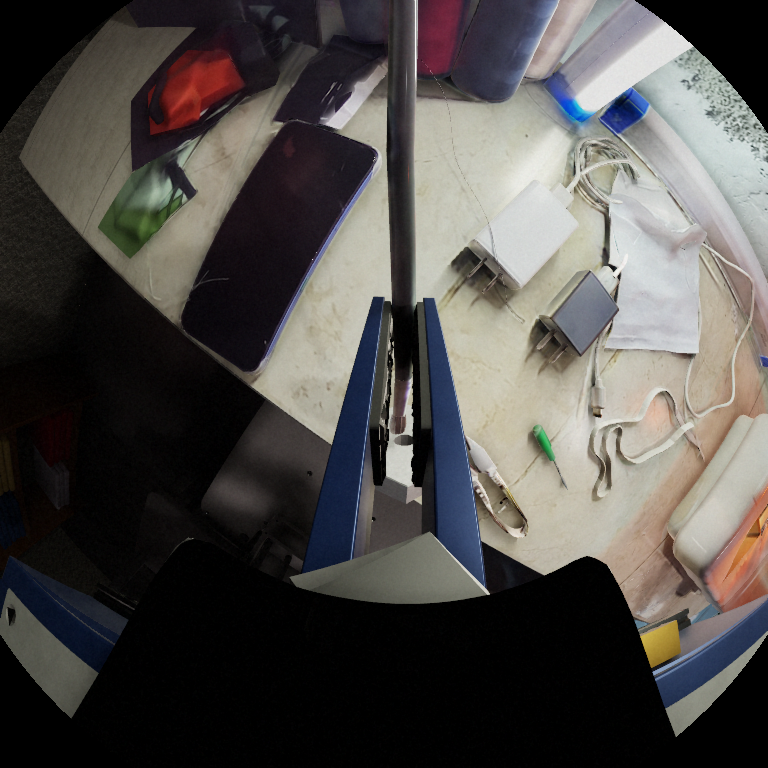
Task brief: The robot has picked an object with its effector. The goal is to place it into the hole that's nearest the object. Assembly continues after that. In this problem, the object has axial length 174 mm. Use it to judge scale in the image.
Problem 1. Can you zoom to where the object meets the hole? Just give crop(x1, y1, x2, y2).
crop(340, 360, 440, 460)
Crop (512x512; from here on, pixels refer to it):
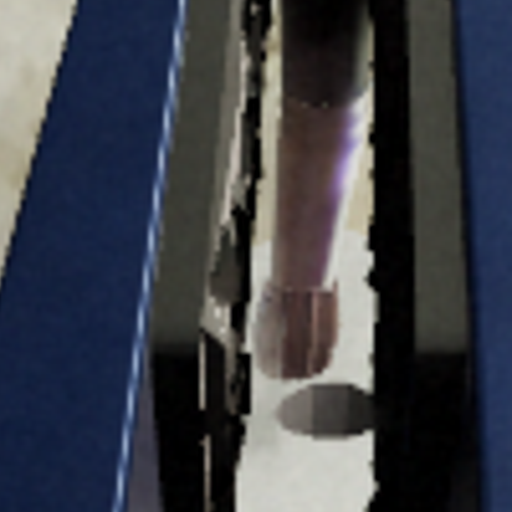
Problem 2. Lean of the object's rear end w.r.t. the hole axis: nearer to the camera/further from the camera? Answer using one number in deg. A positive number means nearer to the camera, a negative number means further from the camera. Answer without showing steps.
8.7
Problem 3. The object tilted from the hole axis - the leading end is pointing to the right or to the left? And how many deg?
0.7° left
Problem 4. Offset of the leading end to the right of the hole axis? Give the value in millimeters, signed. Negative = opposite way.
-4.1
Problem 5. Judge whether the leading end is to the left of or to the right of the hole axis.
Left
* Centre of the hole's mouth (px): [332, 409]
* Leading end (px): [292, 374]
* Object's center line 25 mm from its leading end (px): [298, 225]
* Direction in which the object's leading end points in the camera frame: [0.01, 0.63, 0.77]
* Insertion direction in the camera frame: [0.02, 0.74, 0.67]
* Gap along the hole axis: 4.8 mm
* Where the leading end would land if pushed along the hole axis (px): [291, 404]
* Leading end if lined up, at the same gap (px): [334, 379]
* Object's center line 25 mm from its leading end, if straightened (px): [296, 192]
